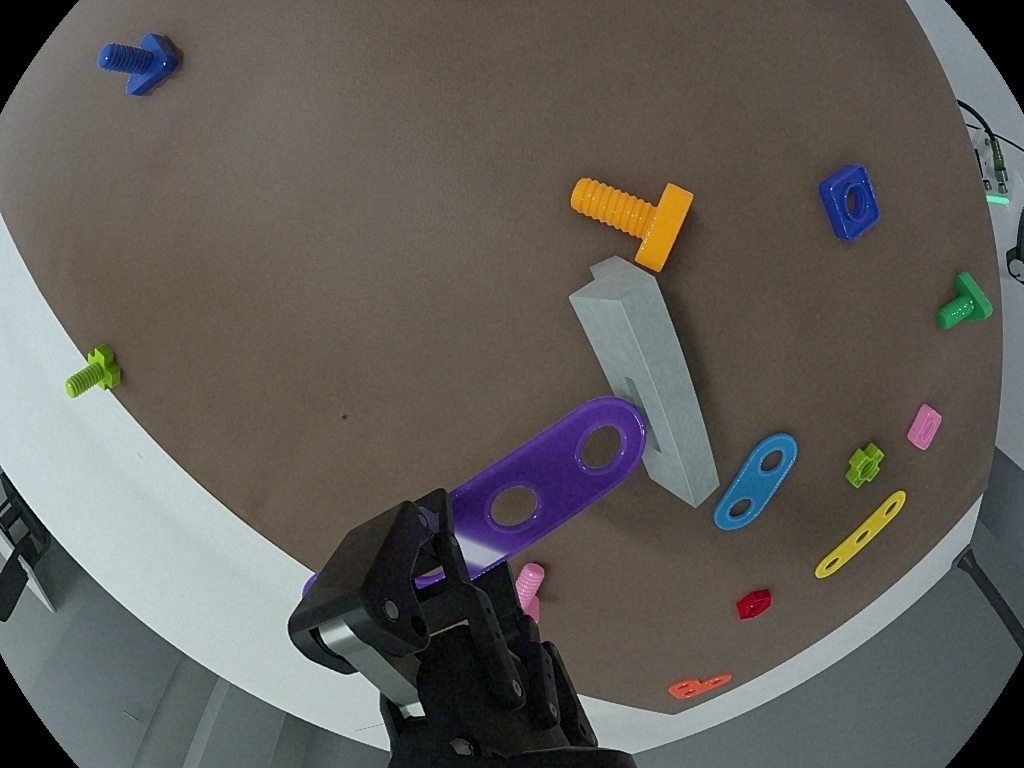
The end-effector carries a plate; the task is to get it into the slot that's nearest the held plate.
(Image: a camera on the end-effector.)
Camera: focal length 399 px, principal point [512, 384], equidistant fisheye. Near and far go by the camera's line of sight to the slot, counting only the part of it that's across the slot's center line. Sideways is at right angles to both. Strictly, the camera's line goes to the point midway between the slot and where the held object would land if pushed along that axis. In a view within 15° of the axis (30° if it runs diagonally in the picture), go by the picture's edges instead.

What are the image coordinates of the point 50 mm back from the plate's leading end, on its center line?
[562, 474]
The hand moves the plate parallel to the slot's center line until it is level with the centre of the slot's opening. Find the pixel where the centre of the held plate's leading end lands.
[643, 416]
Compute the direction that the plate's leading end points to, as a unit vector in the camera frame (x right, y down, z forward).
[0.84, -0.54, 0.10]
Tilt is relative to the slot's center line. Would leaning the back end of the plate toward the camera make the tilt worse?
No
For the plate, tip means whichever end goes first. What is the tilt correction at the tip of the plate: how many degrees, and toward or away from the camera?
4° away from the camera
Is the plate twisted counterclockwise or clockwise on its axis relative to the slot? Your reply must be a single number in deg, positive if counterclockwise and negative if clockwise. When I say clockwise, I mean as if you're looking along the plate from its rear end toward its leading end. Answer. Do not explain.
1
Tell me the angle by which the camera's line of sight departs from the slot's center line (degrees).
68°
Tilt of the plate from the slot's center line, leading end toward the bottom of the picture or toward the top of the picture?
down
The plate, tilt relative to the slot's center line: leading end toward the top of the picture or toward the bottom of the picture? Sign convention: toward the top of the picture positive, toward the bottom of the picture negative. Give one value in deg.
-3
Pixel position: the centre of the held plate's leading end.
[642, 417]
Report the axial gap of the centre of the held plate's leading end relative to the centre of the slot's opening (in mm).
1.0 mm
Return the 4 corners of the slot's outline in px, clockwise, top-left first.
[623, 375], [632, 378], [662, 454], [653, 448]
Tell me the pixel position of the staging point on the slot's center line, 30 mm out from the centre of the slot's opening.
[600, 452]
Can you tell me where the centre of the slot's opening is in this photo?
[644, 416]
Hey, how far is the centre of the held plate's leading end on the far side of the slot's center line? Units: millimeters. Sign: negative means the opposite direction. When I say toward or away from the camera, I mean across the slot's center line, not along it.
0.4
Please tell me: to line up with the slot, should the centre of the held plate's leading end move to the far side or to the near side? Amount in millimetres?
near side, 0.4 mm
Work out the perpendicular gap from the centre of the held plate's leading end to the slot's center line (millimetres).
0.4 mm
